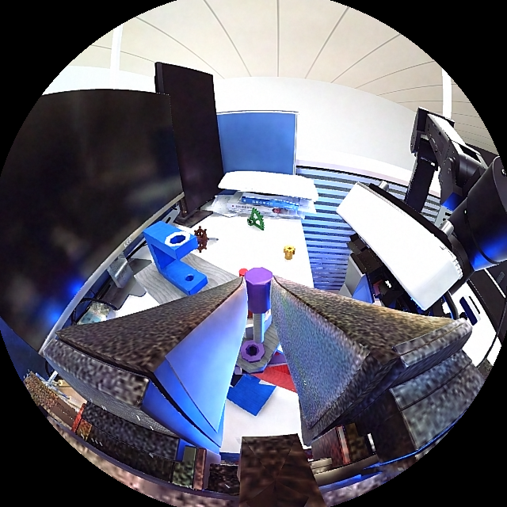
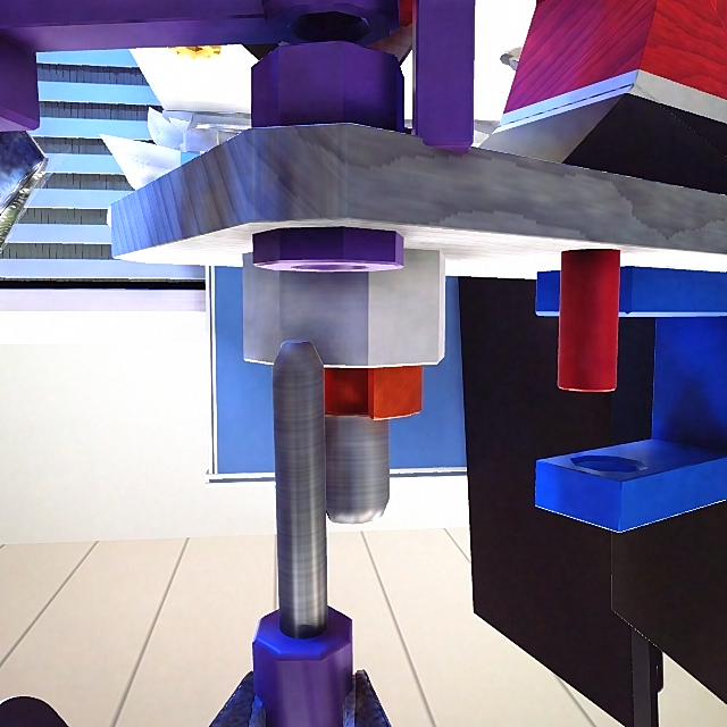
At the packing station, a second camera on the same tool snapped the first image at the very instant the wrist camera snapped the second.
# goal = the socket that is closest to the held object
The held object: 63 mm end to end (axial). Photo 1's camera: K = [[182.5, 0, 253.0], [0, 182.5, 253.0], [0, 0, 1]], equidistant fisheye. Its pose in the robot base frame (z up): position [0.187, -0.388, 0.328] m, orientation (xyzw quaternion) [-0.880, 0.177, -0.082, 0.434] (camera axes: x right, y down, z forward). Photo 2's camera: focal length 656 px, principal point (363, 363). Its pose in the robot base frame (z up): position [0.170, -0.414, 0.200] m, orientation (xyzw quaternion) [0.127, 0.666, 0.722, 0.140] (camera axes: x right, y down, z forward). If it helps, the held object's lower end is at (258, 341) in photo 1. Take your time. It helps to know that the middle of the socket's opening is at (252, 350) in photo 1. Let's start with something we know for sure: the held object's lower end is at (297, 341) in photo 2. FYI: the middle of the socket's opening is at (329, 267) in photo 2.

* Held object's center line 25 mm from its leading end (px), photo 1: (258, 322)
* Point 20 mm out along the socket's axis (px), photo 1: (252, 339)
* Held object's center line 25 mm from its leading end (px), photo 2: (301, 518)
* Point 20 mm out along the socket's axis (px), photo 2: (330, 422)
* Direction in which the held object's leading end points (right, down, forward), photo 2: [0.00, -0.99, -0.17]
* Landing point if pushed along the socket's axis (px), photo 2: (297, 268)
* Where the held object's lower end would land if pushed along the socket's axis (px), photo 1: (258, 346)
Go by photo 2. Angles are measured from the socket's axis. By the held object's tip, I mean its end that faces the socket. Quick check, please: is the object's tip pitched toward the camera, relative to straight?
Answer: Yes
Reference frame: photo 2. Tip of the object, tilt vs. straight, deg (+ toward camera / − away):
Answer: 5.2°
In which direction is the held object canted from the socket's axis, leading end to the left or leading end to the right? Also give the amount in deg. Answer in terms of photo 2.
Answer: 0.8° left
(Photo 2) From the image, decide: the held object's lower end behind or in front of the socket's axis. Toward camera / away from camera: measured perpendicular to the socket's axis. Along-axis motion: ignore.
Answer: Behind
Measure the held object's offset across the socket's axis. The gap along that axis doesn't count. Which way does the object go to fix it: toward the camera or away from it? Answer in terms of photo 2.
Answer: Toward the camera, 3.2 mm.
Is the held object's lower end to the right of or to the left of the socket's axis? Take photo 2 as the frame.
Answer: Left
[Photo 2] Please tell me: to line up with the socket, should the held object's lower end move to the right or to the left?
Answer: Right
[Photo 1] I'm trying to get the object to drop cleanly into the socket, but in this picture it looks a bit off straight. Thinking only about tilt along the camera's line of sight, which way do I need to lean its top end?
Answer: Toward the camera
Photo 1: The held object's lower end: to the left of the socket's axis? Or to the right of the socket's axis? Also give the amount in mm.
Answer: 4.4 mm right
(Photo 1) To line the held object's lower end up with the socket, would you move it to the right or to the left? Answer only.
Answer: Left
